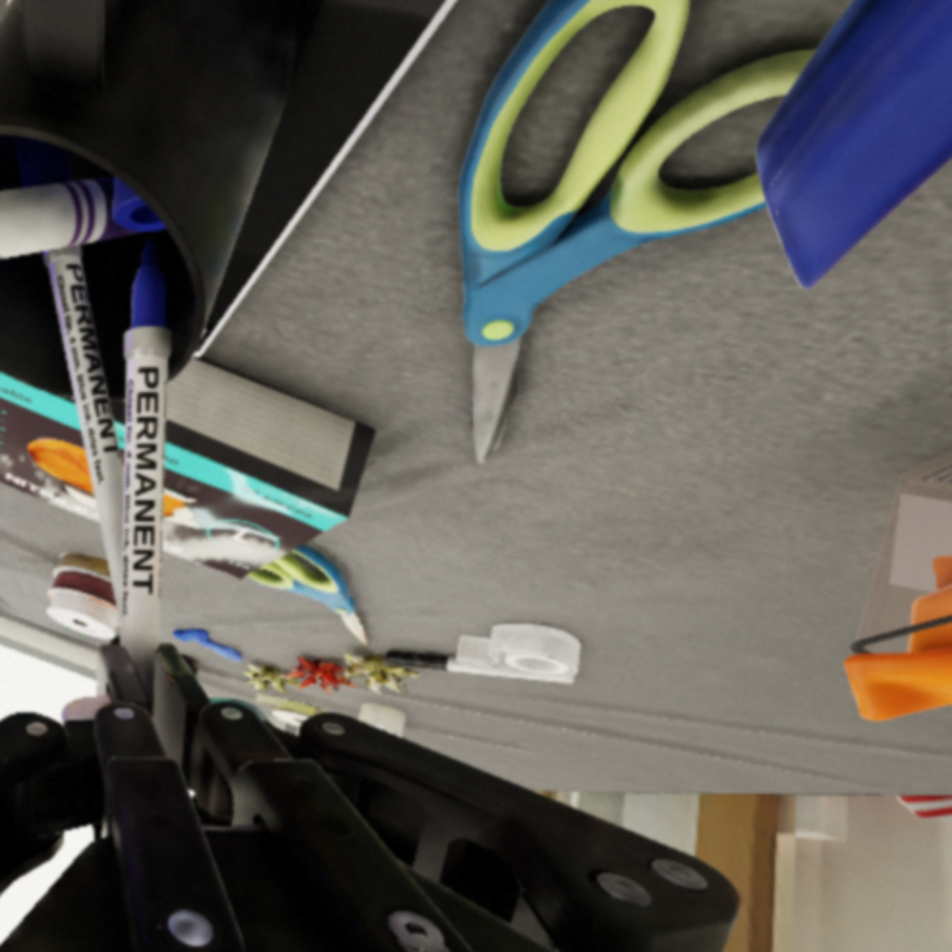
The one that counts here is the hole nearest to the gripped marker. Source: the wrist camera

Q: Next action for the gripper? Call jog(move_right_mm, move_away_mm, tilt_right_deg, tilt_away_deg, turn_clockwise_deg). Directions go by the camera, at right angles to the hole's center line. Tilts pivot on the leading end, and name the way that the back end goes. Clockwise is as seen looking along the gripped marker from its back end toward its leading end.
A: jog(-0.3, 3.2, 0, 1, 0)
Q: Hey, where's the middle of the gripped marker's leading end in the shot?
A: x=149, y=241
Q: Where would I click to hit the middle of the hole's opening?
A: x=149, y=215
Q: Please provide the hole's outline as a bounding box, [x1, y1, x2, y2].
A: [131, 205, 168, 223]
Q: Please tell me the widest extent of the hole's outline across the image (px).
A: 37
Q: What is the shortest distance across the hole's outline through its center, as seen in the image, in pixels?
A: 18
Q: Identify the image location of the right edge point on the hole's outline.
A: x=168, y=213
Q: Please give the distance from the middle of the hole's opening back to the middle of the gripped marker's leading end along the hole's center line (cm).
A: 0.78
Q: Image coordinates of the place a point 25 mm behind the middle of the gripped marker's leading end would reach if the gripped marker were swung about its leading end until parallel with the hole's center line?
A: x=146, y=342
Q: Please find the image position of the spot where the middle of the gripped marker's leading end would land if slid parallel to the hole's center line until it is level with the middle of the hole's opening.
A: x=150, y=208
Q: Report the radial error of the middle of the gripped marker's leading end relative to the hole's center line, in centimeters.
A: 0.32
